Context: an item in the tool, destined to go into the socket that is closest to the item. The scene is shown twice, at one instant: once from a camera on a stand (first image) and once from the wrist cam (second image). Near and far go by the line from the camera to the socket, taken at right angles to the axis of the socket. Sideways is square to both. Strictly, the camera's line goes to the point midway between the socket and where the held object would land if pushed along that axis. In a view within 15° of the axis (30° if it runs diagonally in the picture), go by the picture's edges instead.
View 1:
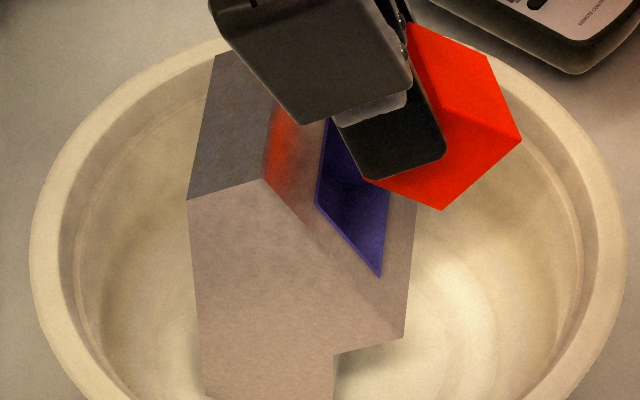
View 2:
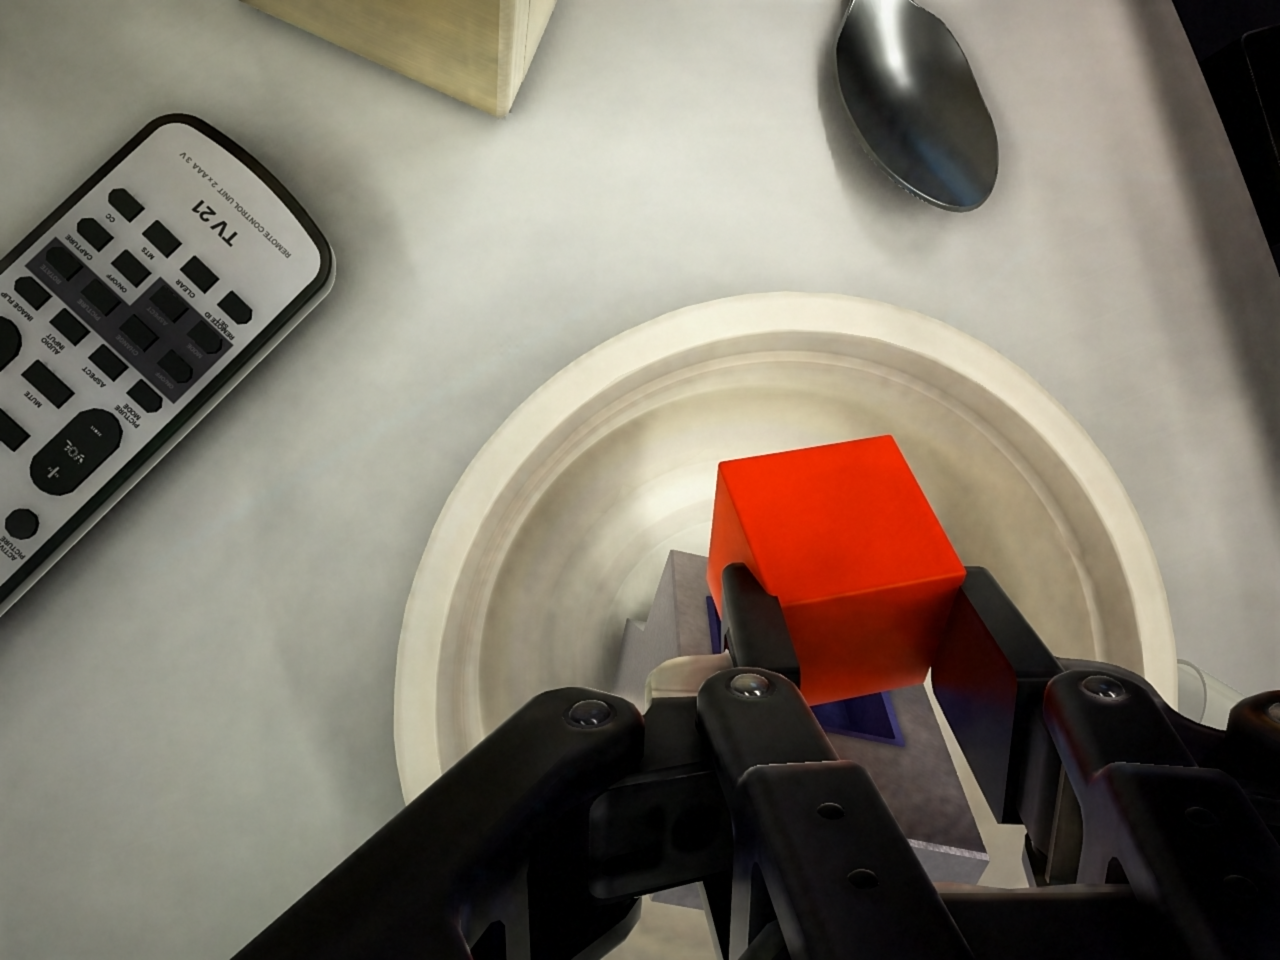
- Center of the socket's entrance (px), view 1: (354, 191)
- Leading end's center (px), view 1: (386, 152)
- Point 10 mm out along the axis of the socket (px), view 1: (387, 181)
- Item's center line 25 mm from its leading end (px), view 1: (454, 91)
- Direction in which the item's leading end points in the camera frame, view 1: [-0.66, 0.59, 0.47]
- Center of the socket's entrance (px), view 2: (799, 666)
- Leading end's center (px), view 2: (811, 627)
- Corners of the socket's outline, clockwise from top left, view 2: (713, 600), (861, 632), (896, 740), (727, 706)
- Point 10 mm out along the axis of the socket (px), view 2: (818, 623)
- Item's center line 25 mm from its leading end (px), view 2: (831, 530)
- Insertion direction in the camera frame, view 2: [-0.26, 0.85, 0.46]
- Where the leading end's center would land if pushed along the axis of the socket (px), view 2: (786, 687)
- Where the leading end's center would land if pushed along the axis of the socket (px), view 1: (342, 165)

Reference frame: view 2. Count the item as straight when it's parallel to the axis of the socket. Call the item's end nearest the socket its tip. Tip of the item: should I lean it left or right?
Left.

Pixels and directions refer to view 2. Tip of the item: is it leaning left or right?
Right.

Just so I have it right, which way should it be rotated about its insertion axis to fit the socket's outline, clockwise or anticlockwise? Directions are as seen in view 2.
Clockwise

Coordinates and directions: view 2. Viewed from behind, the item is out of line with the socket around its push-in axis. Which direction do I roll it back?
Clockwise

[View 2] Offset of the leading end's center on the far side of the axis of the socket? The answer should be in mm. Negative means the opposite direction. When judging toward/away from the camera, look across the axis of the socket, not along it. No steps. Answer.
-7.7

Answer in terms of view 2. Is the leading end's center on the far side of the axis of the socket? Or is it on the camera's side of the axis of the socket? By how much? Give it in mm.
Camera's side, 7.7 mm

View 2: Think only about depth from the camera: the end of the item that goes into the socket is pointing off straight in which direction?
Away from the camera

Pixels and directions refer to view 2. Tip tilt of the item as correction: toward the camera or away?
As correction, the tip should be tilted 22° toward the camera.

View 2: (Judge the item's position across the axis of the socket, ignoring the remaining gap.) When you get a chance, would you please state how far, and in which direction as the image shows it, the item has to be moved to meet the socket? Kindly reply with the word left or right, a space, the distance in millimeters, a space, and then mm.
right 0.7 mm

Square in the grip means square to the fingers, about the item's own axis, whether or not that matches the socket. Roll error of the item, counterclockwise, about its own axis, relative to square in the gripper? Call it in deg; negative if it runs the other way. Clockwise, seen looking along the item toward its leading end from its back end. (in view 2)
13
